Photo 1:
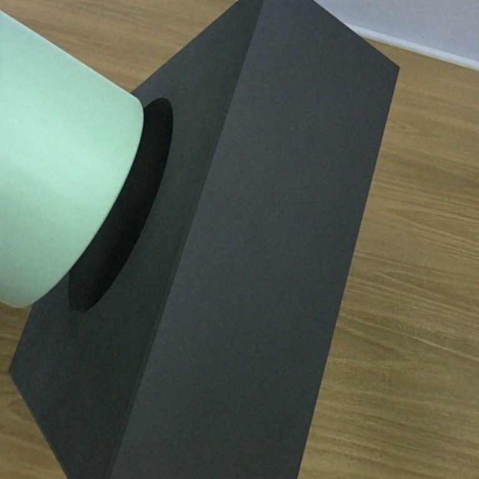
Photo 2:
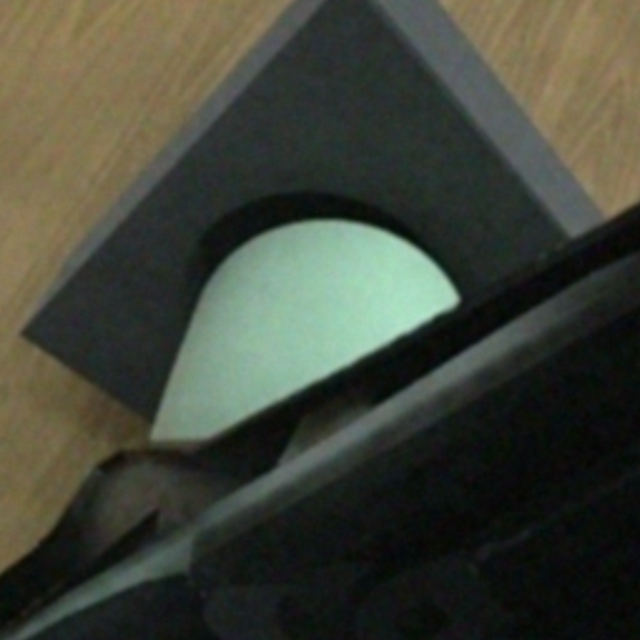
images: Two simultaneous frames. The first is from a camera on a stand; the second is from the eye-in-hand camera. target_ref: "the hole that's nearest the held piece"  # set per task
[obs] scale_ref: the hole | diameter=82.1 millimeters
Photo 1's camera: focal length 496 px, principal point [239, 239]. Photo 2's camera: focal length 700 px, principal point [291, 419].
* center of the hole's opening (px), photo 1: [115, 202]
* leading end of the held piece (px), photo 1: [71, 197]
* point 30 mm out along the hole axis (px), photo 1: [29, 167]
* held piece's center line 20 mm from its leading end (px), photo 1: [13, 165]
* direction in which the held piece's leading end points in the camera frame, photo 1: [0.71, 0.44, 0.55]
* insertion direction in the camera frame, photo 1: [0.81, 0.34, 0.47]
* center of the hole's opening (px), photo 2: [312, 315]
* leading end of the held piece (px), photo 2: [327, 351]
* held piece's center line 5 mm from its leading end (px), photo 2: [325, 360]
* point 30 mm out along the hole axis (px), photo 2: [297, 384]
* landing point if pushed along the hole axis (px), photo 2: [333, 318]
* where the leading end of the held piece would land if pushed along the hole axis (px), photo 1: [114, 214]
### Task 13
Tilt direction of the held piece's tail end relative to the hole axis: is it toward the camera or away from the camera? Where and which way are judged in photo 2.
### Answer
toward
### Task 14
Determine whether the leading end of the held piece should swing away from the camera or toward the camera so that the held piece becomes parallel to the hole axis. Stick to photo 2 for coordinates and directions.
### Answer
toward
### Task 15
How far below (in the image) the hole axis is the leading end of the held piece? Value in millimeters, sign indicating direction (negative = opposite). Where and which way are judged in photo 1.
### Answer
4.0
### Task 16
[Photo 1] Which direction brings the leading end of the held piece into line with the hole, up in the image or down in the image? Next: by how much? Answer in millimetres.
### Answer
up, 4.0 mm
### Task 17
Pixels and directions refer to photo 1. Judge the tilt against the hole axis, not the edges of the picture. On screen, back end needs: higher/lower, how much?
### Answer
Lower, 8°
